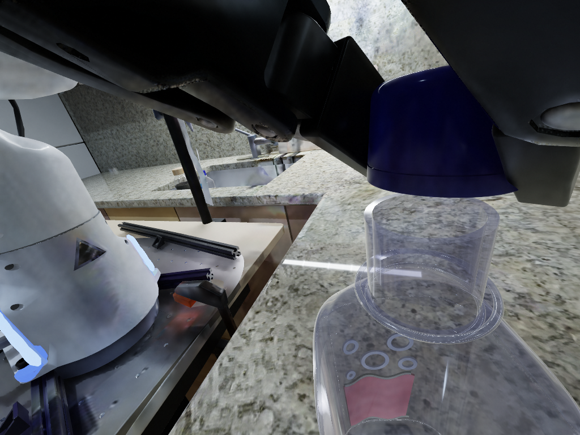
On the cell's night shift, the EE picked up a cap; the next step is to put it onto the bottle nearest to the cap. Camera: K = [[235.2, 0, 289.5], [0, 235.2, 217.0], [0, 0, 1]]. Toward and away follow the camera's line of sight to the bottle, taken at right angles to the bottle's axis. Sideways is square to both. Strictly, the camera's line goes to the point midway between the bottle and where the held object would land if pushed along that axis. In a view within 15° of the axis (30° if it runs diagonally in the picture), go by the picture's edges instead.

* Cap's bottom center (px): (434, 179)
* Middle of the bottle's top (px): (423, 211)
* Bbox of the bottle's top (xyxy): [363, 190, 500, 244]
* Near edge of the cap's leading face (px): (435, 197)
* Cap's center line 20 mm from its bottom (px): (448, 85)
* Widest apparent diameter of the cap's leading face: 158 px
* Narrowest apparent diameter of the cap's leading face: 31 px
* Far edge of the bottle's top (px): (425, 190)
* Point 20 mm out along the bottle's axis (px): (429, 114)
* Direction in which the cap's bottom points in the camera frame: [0.08, 0.93, 0.36]
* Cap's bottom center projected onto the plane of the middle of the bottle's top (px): (433, 194)
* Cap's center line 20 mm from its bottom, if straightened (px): (441, 85)

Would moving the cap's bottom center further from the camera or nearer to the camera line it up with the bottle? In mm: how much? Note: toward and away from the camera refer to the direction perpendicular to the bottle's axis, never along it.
Nearer, 10.0 mm

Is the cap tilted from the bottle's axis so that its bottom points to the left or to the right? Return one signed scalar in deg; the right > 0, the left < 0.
-3

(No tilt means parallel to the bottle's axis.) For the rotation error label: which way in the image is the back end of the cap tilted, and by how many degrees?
Right, 3°

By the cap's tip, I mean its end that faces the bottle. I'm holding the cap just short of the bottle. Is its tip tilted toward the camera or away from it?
Toward the camera.

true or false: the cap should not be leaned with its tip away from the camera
false
